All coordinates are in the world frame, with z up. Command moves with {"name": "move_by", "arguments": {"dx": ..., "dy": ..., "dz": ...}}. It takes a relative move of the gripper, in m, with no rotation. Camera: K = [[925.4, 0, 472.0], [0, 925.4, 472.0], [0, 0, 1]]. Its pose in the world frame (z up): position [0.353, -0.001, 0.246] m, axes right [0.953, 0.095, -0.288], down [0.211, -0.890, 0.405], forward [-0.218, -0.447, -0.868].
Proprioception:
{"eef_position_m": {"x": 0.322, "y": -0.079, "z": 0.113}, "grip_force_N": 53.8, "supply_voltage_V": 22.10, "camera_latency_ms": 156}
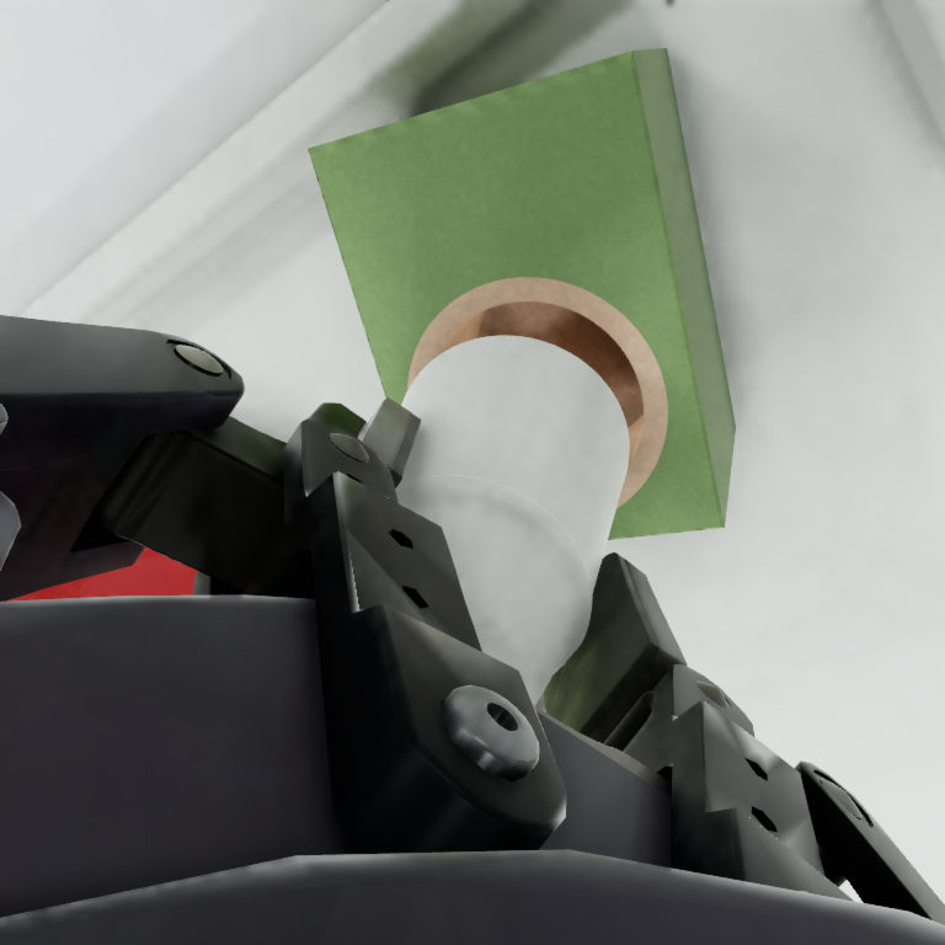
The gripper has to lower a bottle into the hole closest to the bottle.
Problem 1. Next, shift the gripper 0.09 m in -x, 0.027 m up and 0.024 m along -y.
{"name": "move_by", "arguments": {"dx": -0.090, "dy": -0.024, "dz": 0.027}}
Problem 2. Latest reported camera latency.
156 ms
